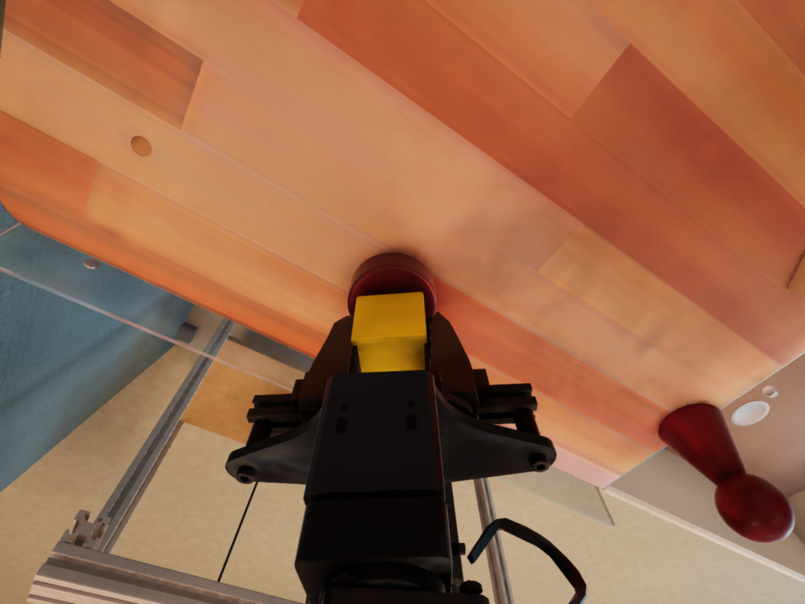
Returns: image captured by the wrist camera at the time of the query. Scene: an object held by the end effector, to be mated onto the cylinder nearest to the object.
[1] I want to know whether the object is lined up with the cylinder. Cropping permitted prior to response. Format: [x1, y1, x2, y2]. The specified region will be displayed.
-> [300, 210, 470, 380]
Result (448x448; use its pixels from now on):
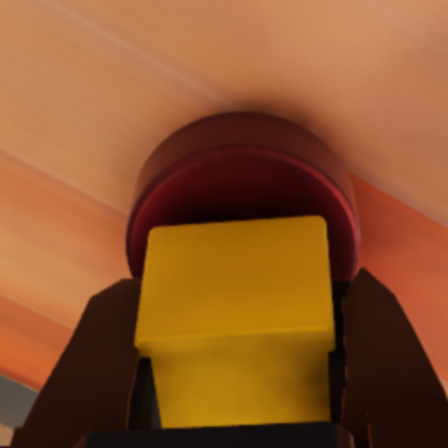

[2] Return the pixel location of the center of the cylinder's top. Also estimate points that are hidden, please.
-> (242, 255)

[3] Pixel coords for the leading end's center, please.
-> (244, 284)

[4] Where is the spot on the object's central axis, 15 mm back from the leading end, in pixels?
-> (243, 342)

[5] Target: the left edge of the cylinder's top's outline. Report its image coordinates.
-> (125, 253)

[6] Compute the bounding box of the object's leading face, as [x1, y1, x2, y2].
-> [148, 212, 333, 350]

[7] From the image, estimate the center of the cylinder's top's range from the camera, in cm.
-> 19.1 cm

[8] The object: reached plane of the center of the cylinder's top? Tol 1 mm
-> No

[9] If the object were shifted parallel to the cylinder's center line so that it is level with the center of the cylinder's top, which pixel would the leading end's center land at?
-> (244, 269)

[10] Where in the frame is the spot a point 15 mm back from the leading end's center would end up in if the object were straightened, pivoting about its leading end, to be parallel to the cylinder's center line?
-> (243, 336)

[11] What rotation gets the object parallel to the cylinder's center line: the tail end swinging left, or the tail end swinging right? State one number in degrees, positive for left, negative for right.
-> -0.1

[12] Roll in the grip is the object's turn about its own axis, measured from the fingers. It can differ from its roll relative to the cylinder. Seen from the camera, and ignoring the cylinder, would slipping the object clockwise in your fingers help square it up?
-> Yes

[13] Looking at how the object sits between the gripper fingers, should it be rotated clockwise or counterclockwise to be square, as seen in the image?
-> Clockwise

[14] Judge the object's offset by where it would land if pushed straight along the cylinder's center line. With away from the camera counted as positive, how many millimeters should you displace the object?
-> -3.1 mm

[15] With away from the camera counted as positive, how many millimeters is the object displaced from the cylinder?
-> 3.1 mm

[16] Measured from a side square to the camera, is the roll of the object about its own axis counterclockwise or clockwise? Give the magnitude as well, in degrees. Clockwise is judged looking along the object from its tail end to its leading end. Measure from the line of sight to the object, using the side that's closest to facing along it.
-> 6.3° counterclockwise

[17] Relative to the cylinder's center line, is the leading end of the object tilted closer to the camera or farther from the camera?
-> Closer

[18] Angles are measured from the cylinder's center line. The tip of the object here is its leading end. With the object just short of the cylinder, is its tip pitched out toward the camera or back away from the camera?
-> Out toward the camera
